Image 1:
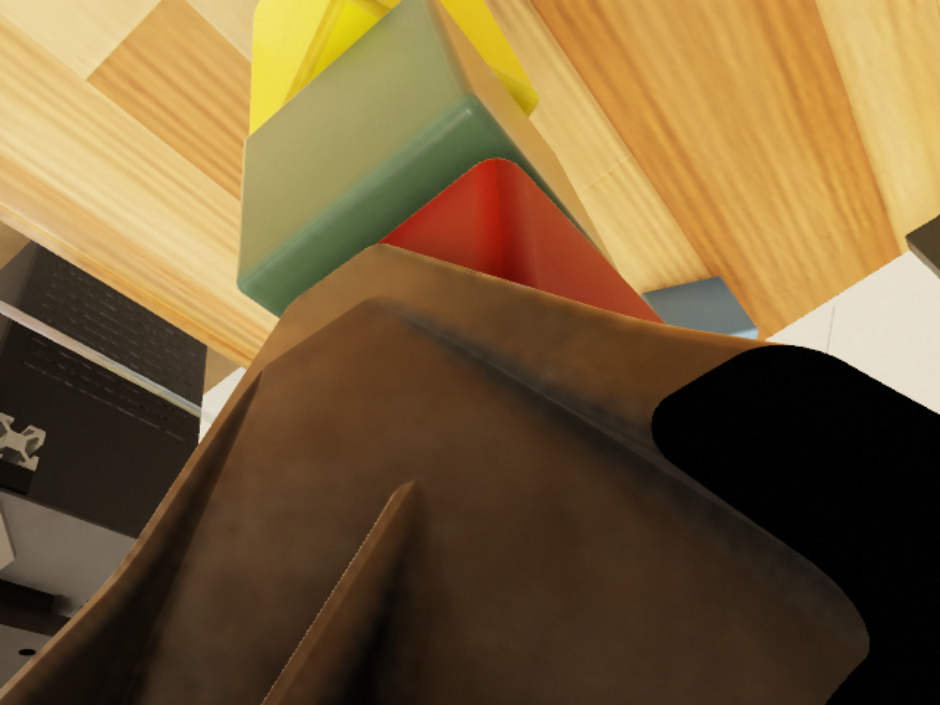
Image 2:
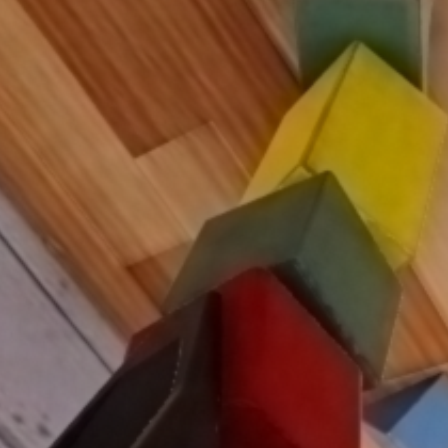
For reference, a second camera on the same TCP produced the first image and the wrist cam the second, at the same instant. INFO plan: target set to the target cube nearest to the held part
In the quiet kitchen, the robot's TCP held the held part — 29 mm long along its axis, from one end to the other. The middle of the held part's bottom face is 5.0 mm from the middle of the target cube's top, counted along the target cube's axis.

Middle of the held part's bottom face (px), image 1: (481, 334)
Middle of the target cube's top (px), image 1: (443, 290)
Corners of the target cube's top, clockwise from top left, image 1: (228, 291), (474, 92), (631, 289), (422, 423)
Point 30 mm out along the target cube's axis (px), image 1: (512, 552)
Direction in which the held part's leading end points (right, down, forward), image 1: [-0.01, -0.69, 0.72]
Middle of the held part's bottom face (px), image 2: (245, 356)
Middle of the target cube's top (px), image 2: (268, 349)
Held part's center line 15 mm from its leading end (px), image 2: (237, 422)
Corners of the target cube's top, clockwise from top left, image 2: (153, 310), (296, 256), (383, 390), (244, 429)
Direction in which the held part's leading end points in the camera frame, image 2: [0.10, -0.72, 0.69]
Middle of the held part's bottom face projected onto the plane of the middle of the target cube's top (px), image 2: (252, 337)
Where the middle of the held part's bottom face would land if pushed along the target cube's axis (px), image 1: (471, 301)

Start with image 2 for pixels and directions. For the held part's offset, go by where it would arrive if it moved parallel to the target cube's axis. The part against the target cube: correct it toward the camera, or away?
away

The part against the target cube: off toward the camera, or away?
toward the camera

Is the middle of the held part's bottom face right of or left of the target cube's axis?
Left

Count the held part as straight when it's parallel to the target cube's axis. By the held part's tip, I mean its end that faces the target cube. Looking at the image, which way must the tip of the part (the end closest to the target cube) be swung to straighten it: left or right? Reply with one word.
right

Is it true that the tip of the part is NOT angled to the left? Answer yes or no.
no

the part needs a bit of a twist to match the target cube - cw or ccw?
cw

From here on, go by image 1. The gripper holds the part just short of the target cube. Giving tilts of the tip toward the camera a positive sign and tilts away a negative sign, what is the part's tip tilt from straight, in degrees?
-3°

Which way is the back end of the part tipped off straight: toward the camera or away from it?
The back end is tipped toward the camera.

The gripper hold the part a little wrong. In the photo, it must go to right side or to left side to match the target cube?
Left side

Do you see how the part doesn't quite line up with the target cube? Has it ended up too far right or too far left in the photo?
It's ended up too far right.
